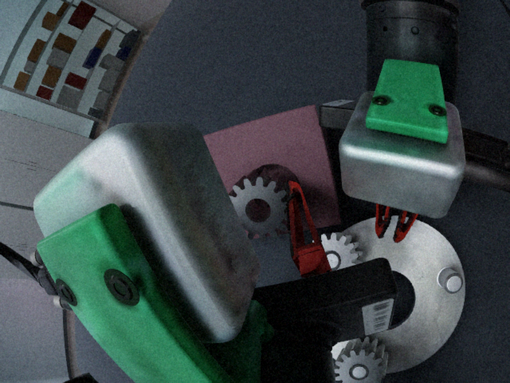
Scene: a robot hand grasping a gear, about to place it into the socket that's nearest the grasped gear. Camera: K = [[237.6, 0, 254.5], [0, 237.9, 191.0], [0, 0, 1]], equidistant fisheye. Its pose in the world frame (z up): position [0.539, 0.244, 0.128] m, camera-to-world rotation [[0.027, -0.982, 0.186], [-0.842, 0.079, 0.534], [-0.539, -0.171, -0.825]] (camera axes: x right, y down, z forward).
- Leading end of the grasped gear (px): (264,197)
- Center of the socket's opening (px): (272,193)
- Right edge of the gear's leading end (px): (294,197)
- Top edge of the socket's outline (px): (272,163)
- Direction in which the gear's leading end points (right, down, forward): [0.19, -0.29, 0.94]
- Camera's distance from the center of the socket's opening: 17.3 cm
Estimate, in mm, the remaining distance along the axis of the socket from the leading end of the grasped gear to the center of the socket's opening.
Unclear from nearly end-on: about 4 to 22 mm. A side view would help.
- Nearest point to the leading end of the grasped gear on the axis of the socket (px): (269,194)
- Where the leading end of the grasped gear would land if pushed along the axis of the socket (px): (266,196)
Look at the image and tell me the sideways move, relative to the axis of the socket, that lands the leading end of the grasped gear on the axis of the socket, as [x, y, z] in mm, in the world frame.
[2.0, -3.9, -0.6]
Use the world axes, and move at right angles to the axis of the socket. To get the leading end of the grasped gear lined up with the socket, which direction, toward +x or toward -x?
+x
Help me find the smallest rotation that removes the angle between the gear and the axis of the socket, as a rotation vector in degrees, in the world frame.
[-4, 13, 3]
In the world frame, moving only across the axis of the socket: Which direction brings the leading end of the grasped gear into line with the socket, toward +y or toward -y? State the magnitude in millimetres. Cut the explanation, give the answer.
3.9 mm -y
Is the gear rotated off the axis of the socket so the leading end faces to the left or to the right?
Left
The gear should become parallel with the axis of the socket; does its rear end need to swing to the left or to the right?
Left
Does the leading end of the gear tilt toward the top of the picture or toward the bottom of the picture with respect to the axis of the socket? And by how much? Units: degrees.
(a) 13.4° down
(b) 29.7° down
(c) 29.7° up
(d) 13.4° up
d
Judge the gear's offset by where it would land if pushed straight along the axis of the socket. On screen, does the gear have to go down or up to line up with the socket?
Up
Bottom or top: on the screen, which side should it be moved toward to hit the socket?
top
